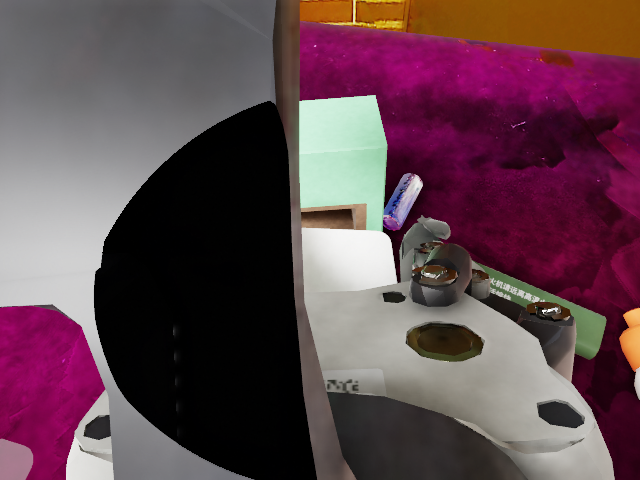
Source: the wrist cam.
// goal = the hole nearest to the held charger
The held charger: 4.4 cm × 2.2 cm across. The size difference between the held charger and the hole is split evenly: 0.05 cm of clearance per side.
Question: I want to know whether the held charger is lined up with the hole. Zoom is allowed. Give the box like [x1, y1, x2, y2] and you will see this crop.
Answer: [200, 60, 440, 300]
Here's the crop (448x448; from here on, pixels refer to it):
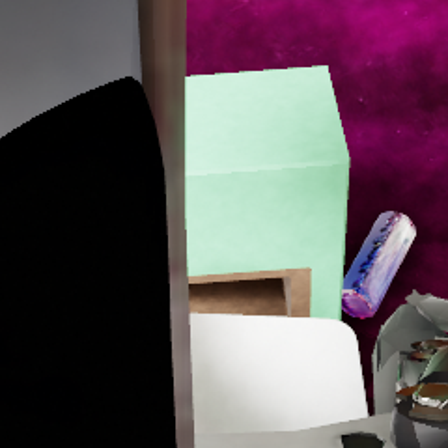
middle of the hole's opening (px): [203, 315]
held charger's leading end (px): [247, 343]
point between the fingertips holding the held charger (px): [257, 350]
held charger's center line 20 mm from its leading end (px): [252, 421]
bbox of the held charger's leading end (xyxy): [155, 310, 346, 372]
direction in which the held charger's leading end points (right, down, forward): [-0.03, -0.82, 0.57]
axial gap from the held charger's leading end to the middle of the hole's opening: 24 mm
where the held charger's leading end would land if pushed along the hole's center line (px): [242, 271]
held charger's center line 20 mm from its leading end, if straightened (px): [253, 413]
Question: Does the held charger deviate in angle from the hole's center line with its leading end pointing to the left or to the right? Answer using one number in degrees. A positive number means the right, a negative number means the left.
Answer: 1
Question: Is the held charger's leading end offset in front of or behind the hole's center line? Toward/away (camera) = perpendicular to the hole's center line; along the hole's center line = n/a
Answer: in front
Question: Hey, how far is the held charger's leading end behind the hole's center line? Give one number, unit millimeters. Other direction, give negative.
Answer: -14
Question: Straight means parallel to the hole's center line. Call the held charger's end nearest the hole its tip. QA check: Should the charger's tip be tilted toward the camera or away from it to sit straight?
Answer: The tip should be tilted 8° away from the camera.
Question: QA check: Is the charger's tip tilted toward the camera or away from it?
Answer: The tip is tilted 8° toward the camera.
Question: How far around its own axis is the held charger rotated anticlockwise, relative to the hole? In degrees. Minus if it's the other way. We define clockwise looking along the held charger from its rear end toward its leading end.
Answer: -10
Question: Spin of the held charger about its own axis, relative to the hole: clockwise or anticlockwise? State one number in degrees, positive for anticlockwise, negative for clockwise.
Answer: -10
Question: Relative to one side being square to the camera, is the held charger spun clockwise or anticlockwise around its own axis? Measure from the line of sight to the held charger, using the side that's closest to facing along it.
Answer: clockwise
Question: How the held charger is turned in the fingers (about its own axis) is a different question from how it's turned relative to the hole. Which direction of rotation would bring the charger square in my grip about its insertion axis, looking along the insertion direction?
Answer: Counterclockwise
